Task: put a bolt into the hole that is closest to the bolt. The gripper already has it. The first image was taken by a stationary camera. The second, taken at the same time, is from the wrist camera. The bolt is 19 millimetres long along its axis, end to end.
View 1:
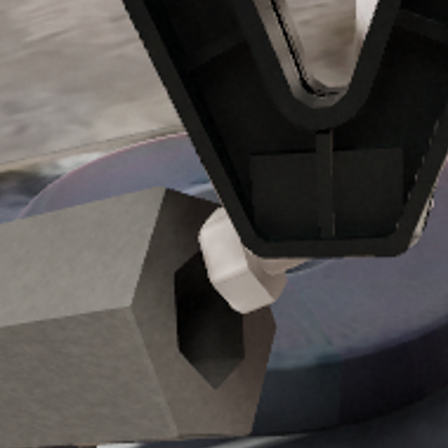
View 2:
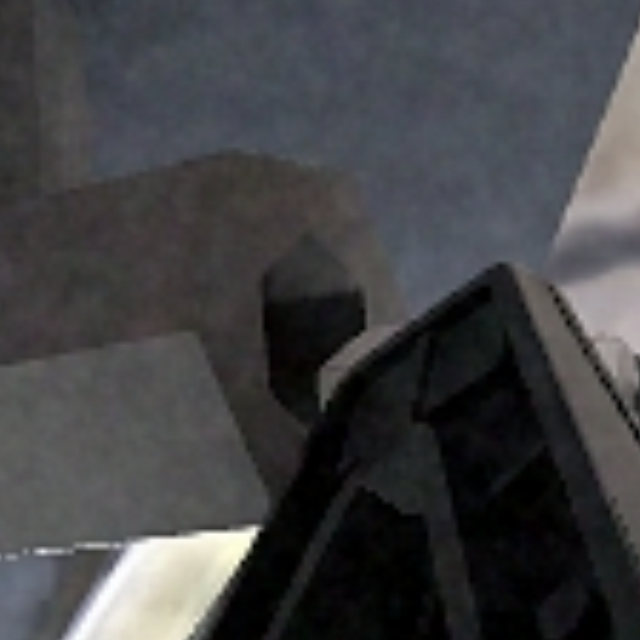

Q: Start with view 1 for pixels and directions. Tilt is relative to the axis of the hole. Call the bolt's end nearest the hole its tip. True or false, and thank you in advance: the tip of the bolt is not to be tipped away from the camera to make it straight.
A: False
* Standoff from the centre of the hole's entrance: 3.9 mm
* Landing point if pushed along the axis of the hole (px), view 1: (187, 271)
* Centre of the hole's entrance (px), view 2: (318, 337)
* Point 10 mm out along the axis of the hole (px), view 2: (458, 313)
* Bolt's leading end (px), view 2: (365, 411)

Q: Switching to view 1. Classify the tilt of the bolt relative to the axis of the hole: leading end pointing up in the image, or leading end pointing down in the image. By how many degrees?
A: Down, 12 deg

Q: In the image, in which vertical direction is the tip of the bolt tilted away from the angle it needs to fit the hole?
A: Down
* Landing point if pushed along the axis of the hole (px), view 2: (312, 419)

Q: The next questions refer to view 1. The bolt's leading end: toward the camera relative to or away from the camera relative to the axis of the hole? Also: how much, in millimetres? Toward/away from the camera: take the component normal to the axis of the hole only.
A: Toward, 2.8 mm
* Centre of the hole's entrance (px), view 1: (210, 317)
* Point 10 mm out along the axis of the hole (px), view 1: (303, 304)
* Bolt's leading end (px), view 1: (222, 265)

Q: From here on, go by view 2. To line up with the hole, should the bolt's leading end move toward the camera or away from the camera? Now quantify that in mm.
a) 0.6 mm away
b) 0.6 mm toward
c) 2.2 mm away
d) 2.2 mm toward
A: c

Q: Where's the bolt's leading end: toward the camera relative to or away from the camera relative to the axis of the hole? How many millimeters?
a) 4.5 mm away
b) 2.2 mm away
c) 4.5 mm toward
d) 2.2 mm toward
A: d
